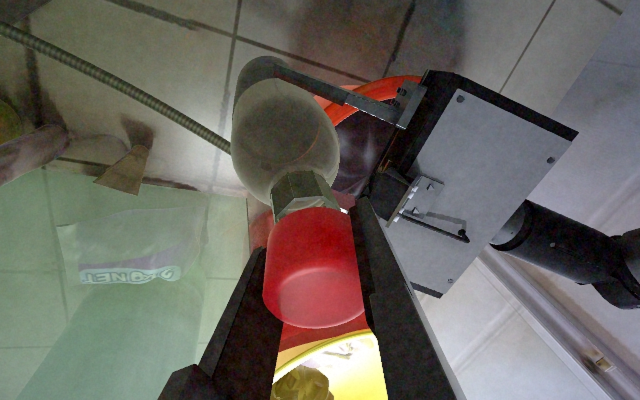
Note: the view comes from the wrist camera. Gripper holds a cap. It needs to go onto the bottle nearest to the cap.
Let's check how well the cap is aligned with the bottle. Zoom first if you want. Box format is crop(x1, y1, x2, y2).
crop(210, 140, 410, 340)
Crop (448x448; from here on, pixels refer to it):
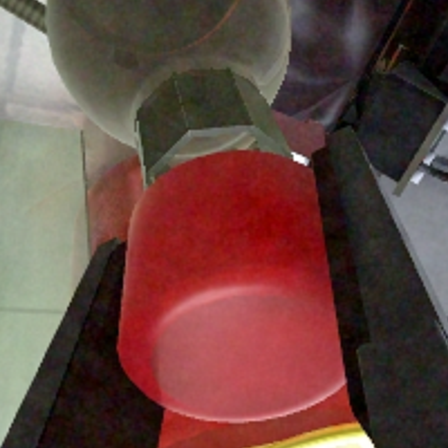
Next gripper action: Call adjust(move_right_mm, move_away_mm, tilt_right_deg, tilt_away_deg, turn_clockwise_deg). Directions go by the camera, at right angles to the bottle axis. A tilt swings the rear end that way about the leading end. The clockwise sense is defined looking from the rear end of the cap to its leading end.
adjust(-0.5, 1.4, 9, -1, 0)
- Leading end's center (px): (236, 226)
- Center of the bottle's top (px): (221, 189)
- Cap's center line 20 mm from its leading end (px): (247, 339)
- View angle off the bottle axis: 39.0 degrees
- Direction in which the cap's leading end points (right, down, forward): [-0.08, -0.58, 0.81]
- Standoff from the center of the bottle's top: 11.1 mm
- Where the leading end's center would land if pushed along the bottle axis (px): (222, 182)
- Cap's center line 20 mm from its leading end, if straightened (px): (269, 331)
